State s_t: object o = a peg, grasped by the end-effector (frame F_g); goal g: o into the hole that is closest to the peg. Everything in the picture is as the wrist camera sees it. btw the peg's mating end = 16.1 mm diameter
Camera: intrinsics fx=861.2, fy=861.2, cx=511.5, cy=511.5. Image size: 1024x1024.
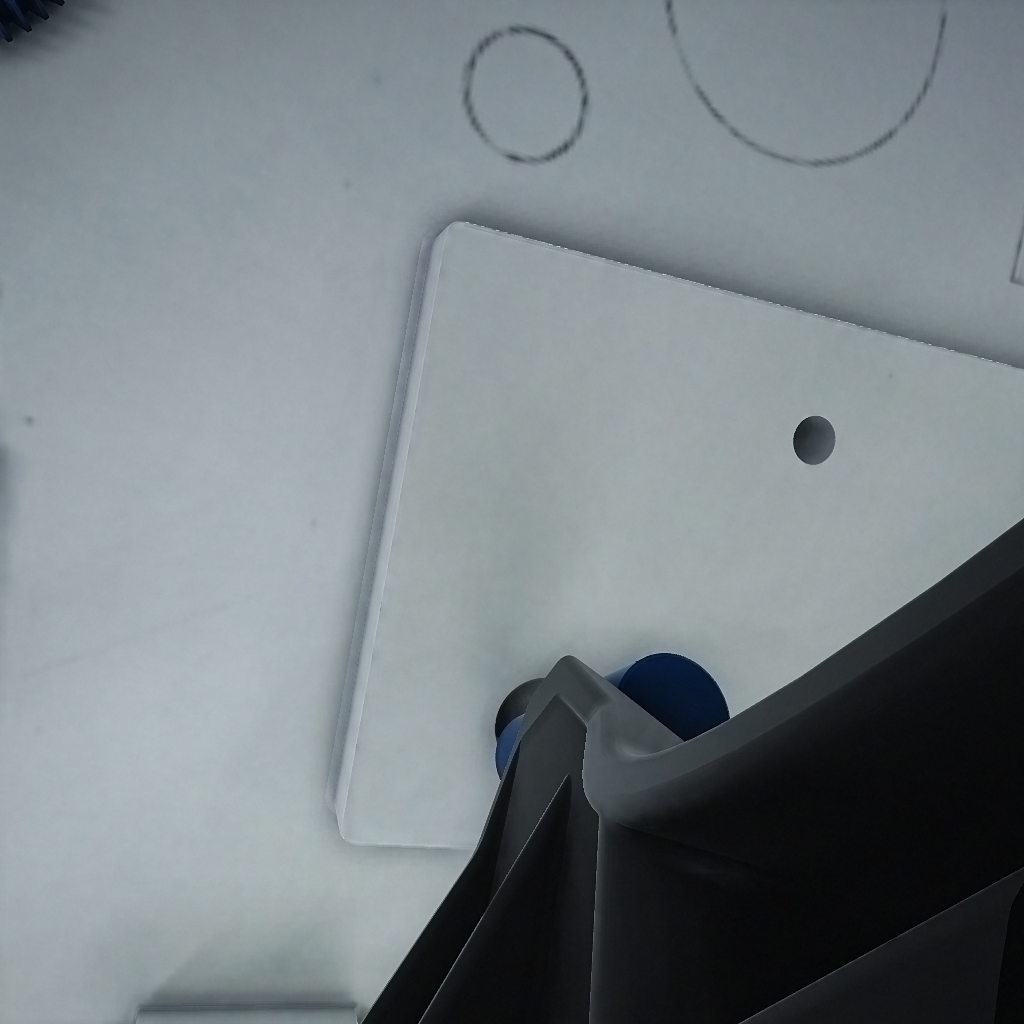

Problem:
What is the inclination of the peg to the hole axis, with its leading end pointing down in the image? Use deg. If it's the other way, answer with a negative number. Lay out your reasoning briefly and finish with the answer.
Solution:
Leading end at x=538, y=759
30 mm back along its center line: x=609, y=736
If it were straight, that would be at x=604, y=843
The difference has a component of 94.8 px up in the image
At about 6.74 px/mm, that's 94.8 / 6.74 = 14.1 mm
Its back end leans asin(14.1 / 30) = 28° that way, so its leading end points down in the image
Answer: 28
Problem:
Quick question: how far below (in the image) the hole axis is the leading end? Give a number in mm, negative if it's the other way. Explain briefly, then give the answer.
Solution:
Leading end at x=538, y=759, hole at x=541, y=724
Gap along the axis ≈ 4.4 mm
Pushed straight in, it lands at x=531, y=749
Its miss has a component of 24.1 px down in the image
Scale that way ≈ 5.39 px/mm
Offset = 24.1 / 5.39 = 4.5 mm
Answer: 4.5
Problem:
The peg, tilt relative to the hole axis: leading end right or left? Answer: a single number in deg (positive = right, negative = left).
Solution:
-4
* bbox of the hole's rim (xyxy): [495, 678, 585, 769]
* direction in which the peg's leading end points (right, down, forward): [-0.31, 0.36, 0.88]
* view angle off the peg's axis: 21 degrees
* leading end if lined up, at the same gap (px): x=549, y=733
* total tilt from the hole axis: 28 degrees
